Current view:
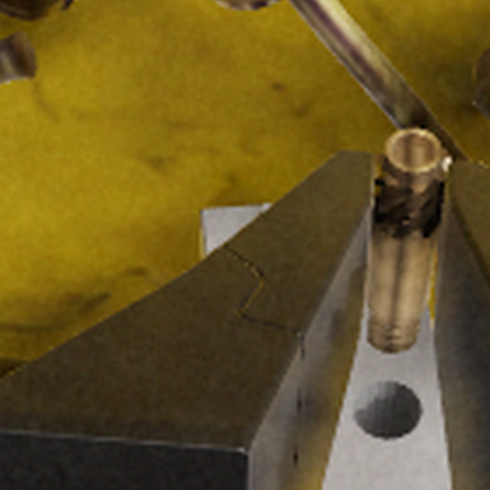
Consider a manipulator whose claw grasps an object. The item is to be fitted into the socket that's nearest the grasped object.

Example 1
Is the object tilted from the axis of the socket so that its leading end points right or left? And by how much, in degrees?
1 degree left
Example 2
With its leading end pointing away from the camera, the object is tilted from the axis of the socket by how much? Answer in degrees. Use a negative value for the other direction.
1
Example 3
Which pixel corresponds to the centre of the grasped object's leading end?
(391, 329)
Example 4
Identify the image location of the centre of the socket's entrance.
(387, 409)
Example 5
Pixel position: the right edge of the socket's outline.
(422, 413)
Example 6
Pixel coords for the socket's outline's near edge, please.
(383, 439)
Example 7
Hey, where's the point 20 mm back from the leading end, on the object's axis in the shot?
(404, 226)
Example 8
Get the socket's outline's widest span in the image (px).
70
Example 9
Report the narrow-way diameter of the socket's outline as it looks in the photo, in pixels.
59
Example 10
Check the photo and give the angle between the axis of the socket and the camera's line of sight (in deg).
33
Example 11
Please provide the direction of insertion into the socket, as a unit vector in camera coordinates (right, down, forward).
[-0.09, 0.61, 0.79]
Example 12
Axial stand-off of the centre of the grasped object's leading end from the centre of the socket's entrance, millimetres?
12.4 mm
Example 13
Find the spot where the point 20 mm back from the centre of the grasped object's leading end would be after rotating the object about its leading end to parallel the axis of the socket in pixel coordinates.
(402, 224)
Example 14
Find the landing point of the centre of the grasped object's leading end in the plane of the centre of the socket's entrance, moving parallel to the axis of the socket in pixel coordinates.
(385, 387)
